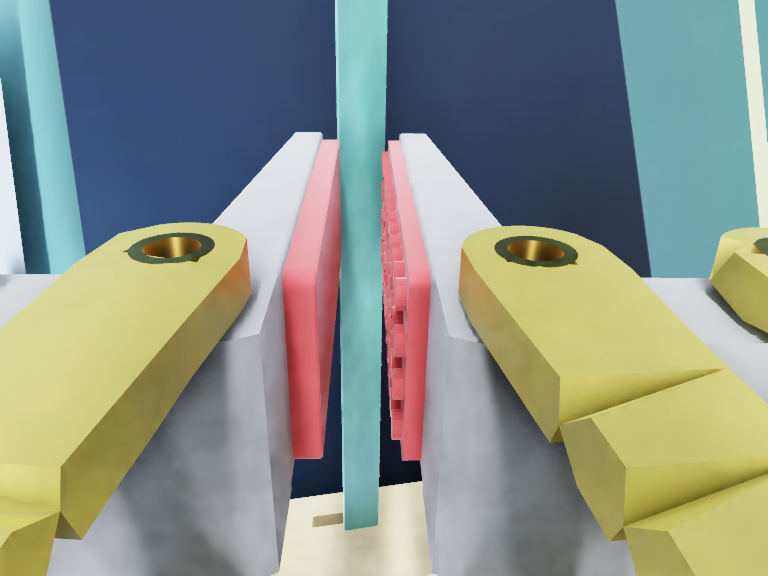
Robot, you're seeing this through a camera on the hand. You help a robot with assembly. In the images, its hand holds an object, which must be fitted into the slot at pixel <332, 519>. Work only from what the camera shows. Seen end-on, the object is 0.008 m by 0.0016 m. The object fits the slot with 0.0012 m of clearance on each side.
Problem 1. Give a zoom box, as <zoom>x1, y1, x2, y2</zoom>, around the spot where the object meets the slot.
<zoom>280, 396, 460, 576</zoom>
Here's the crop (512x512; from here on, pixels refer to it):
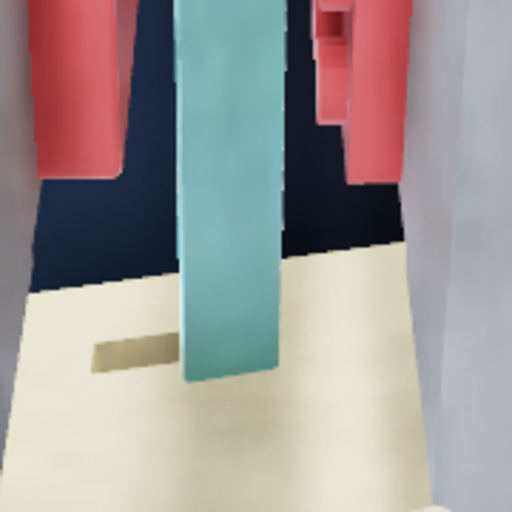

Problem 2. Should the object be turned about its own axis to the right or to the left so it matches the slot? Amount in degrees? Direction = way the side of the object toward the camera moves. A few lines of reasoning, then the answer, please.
Across its leading end, its midline runs from x=181, y=377 to x=277, y=362
Matched to the slot, that would run from x=181, y=371 to x=278, y=368
So it's rolled about 10° to the right
Answer: Left, 10 degrees

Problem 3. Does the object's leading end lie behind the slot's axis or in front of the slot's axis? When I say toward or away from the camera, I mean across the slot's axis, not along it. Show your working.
Leading end at x=230, y=369, slot at x=150, y=350
Gap along the axis ≈ 5.0 mm
Pushed straight in, it lands at x=238, y=418
Its miss has a component of 86.5 px toward the viewer
Scale that way ≈ 8.01 px/mm
Offset = 86.5 / 8.01 = 10.8 mm
Answer: In front

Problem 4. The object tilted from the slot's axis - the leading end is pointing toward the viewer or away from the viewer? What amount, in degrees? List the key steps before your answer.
Leading end at x=230, y=369
30 mm back along its center line: x=230, y=77
If it were straight, that would be at x=174, y=53
The difference has a component of 28.8 px toward the viewer
At about 6.89 px/mm, that's 28.8 / 6.89 = 4.2 mm
Its back end leans asin(4.2 / 30) = 8° that way, so its leading end points away from the viewer
Answer: Away, 8 degrees

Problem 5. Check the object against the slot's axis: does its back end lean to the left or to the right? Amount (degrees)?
Right, 7 degrees

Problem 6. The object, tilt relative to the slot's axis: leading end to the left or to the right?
Left
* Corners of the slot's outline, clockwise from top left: x=93, y=343, x=208, y=327, x=208, y=358, x=90, y=374
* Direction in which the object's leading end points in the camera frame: [-0.02, 0.90, 0.44]
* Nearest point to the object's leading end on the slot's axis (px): x=141, y=304
